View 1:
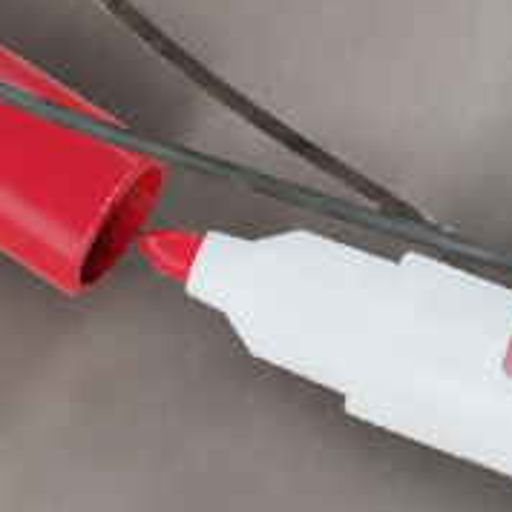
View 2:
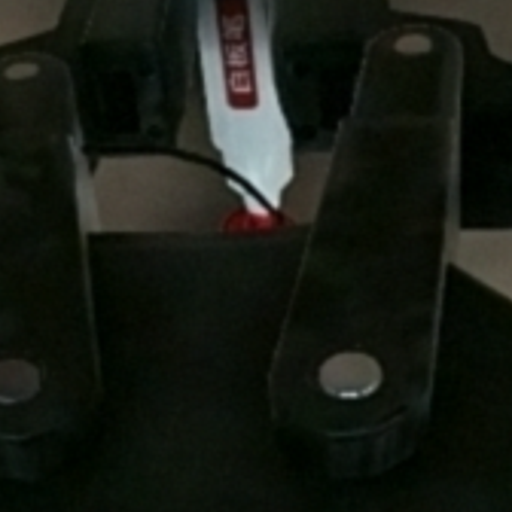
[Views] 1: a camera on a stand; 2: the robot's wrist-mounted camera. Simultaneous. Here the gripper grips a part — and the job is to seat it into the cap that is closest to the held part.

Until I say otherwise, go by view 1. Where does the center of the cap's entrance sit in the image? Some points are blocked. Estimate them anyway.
(121,226)
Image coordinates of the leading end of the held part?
(141,239)
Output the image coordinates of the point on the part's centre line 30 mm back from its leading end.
(432,353)
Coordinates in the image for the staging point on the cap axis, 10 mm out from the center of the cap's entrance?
(206,281)
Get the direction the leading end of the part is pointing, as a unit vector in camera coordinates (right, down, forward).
[-0.93, -0.37, 0.03]
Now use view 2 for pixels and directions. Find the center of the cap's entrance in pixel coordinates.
(261,230)
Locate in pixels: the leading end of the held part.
(265,226)
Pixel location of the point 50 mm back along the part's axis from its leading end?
(242,21)
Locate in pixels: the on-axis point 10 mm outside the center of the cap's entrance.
(267,194)
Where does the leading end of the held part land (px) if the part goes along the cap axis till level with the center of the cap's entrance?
(263,235)
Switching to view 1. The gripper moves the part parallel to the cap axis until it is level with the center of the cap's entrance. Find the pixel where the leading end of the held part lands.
(117,223)
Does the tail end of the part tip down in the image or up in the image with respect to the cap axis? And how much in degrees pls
up, 12 degrees
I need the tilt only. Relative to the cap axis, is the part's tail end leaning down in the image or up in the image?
up
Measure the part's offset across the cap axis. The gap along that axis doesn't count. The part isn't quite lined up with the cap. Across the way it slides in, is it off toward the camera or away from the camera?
toward
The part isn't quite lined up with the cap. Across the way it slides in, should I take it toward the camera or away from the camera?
away
